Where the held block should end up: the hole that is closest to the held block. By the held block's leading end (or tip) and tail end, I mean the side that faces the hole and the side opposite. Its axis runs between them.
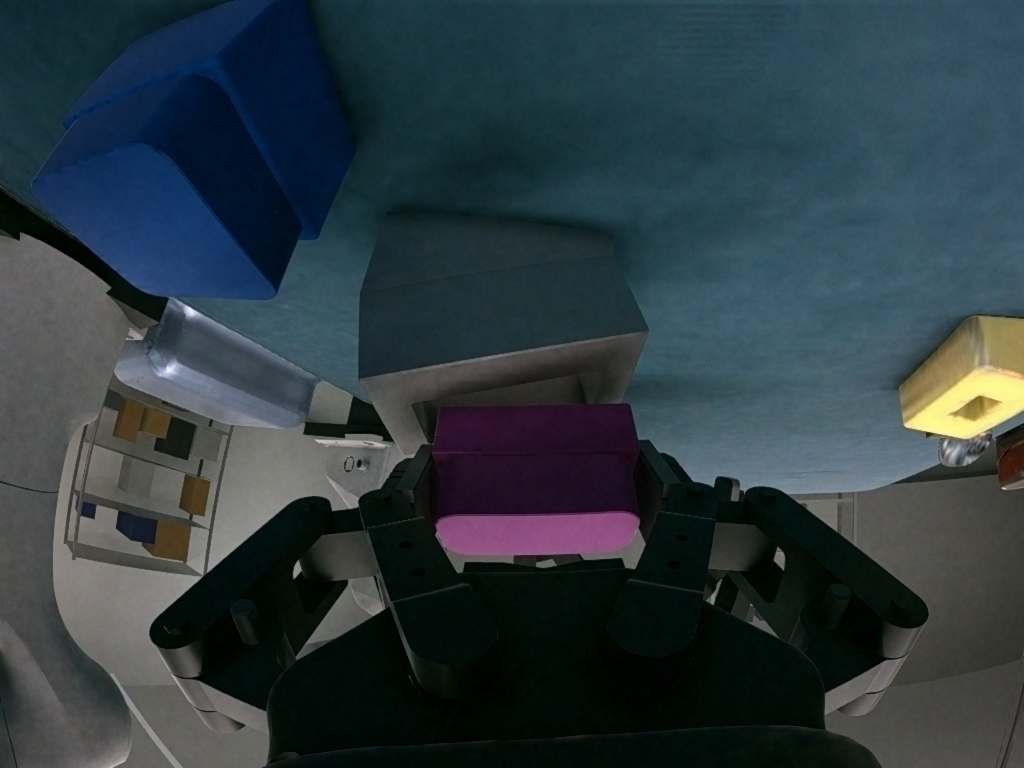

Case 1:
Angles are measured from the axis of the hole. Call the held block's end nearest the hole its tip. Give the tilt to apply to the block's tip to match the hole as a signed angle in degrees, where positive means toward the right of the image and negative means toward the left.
-9°
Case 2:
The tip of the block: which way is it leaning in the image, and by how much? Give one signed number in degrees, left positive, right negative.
-9°
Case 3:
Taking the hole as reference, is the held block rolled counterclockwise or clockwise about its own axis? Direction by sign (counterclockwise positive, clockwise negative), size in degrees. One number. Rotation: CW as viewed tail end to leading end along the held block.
0
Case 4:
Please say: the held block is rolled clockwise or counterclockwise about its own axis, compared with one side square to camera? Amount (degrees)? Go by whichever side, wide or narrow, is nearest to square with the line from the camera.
1° clockwise
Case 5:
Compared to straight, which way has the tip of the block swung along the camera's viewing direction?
Away from the camera
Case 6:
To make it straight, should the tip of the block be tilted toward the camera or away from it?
The tip should be tilted 15° toward the camera.
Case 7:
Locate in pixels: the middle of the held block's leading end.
[535, 434]
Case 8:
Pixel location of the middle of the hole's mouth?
[509, 410]
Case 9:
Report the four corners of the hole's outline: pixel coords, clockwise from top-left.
[410, 403], [604, 369], [590, 415], [428, 444]
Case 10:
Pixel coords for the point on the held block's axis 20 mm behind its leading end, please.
[536, 483]
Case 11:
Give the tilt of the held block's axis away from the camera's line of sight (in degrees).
51
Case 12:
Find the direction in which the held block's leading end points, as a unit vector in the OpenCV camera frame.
[0.01, -0.71, 0.71]
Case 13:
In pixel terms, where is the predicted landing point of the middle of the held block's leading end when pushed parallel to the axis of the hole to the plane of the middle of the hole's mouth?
[528, 408]
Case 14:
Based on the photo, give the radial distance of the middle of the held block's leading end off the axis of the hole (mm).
7.0
